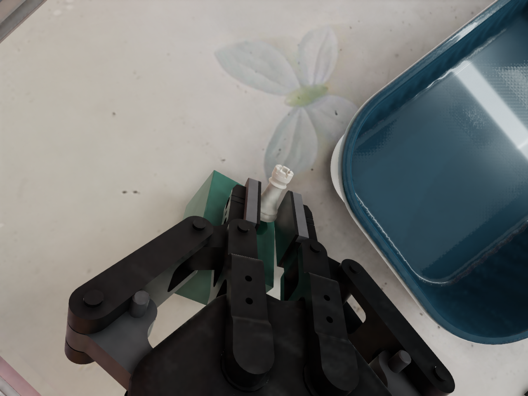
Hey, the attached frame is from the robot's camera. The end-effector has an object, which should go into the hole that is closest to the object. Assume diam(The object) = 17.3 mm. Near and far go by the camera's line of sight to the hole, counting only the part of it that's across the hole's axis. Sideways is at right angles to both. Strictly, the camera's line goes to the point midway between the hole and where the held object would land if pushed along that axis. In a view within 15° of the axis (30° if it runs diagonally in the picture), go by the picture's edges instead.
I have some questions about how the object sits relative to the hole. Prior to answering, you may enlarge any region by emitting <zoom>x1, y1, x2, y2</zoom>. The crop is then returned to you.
<zoom>200, 110, 330, 240</zoom>
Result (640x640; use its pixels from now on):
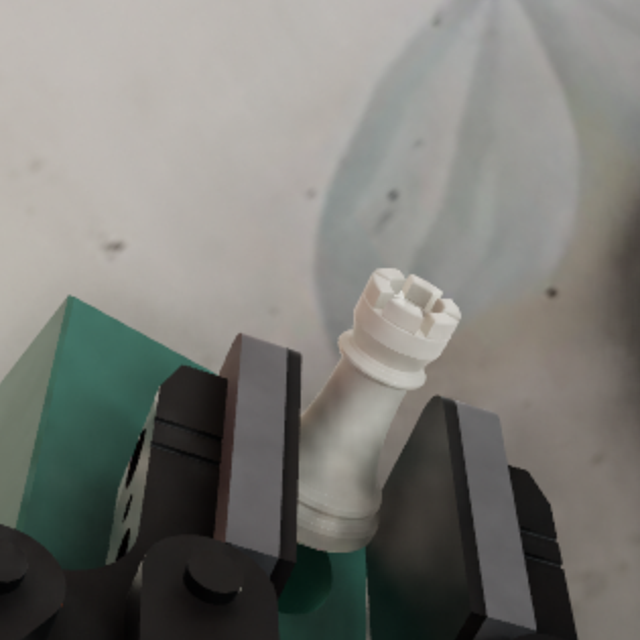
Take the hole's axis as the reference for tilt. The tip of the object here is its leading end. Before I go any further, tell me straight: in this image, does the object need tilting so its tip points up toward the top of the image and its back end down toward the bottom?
Yes
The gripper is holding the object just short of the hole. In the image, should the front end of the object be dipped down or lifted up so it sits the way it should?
up
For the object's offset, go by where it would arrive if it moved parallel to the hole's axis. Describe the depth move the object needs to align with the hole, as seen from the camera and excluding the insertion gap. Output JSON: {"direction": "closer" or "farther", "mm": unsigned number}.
{"direction": "farther", "mm": 2.7}
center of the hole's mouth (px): [267, 546]
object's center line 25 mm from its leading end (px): [401, 324]
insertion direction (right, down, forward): [-0.58, 0.59, 0.56]
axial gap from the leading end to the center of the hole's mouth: 9.6 mm
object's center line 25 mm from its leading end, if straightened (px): [438, 370]
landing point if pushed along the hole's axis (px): [254, 554]
